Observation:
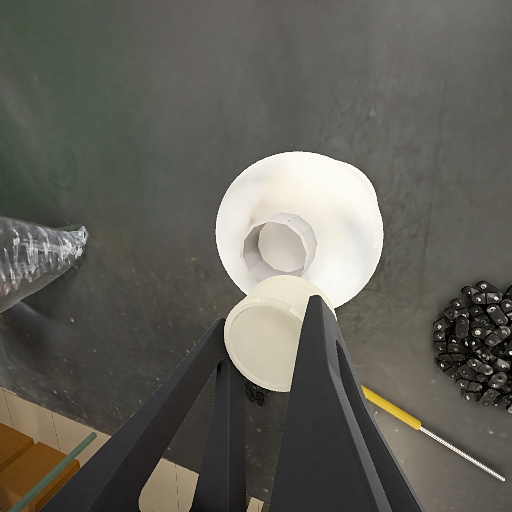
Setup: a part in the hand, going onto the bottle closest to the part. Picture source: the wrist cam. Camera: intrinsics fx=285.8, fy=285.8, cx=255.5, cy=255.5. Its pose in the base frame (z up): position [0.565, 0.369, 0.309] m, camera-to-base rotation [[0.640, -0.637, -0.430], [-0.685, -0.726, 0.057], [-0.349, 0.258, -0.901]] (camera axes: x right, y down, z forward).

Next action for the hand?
Tilt the part's tail end 3° to the right and 3° toward the bottom of the picture, pivoting on its leading end. Shift the part 10 mm to the left and 26 mm toward the top of the picture. Then guide it straight on.
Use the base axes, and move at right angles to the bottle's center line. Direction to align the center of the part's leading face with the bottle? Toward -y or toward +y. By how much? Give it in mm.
25 mm +y
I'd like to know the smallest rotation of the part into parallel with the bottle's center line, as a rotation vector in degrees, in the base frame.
[4, 0, 0]
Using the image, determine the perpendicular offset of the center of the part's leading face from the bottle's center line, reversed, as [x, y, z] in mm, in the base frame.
[11.8, 24.9, 0.0]
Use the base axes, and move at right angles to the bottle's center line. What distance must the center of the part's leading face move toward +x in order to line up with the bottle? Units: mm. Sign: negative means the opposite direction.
12
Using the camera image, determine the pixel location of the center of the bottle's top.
[273, 254]
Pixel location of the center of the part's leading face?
[289, 318]
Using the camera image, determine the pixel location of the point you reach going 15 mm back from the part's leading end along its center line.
[277, 334]
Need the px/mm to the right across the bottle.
2.2
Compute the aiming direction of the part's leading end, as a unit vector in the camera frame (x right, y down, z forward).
[0.40, -0.21, 0.89]
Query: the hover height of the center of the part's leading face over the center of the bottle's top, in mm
8
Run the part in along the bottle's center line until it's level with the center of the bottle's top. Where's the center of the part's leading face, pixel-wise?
[293, 310]
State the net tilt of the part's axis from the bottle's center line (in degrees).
4
